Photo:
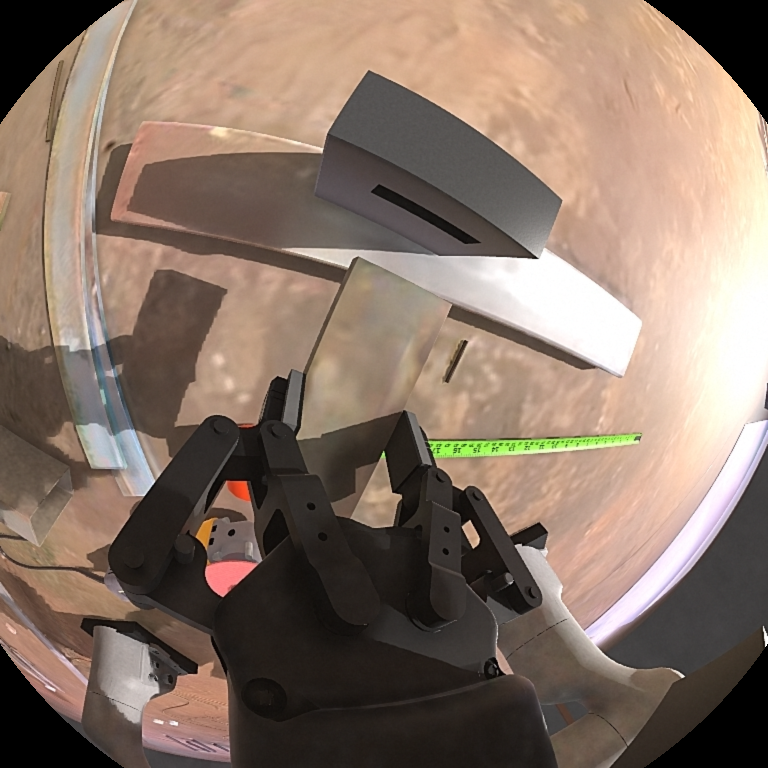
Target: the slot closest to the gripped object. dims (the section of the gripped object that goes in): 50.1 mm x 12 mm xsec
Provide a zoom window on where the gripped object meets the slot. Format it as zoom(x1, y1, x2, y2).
zoom(200, 90, 620, 510)
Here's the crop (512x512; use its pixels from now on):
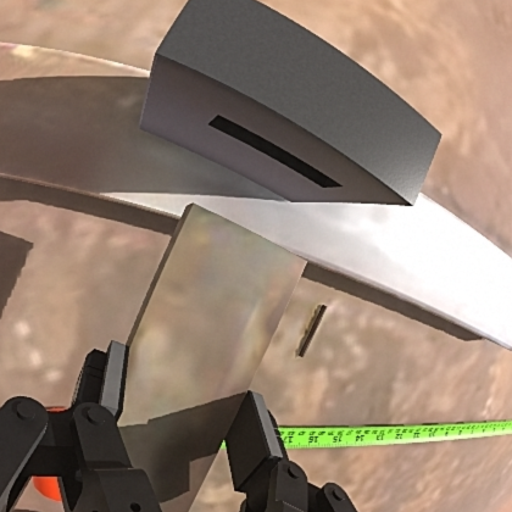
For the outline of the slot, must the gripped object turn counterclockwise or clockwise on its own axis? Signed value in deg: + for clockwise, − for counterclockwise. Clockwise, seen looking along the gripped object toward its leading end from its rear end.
0
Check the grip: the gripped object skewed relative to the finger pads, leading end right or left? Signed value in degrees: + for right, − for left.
-1
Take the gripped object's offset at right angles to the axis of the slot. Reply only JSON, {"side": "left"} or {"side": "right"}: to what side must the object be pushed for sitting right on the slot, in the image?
{"side": "left"}
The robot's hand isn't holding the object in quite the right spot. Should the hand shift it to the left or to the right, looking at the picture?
It should shift it to the left.
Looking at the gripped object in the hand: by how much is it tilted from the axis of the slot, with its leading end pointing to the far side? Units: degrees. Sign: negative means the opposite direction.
5
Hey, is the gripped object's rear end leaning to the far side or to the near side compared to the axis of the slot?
near side
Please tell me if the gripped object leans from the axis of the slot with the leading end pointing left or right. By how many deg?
left, 1°
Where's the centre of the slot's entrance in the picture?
x=276, y=153
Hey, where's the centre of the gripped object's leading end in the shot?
x=248, y=232
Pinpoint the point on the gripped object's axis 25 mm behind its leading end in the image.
x=222, y=292
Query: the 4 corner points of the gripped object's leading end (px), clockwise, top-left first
x=186, y=205, x=192, y=202, x=308, y=261, x=294, y=259
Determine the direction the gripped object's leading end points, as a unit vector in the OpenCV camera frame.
[0.40, -0.90, -0.15]
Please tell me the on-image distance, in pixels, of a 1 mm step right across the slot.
2.6
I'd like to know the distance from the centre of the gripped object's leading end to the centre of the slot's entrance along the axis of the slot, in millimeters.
33.3 mm
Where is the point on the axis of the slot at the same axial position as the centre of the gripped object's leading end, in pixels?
x=240, y=229
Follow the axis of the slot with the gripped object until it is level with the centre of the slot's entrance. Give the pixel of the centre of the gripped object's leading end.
x=284, y=157
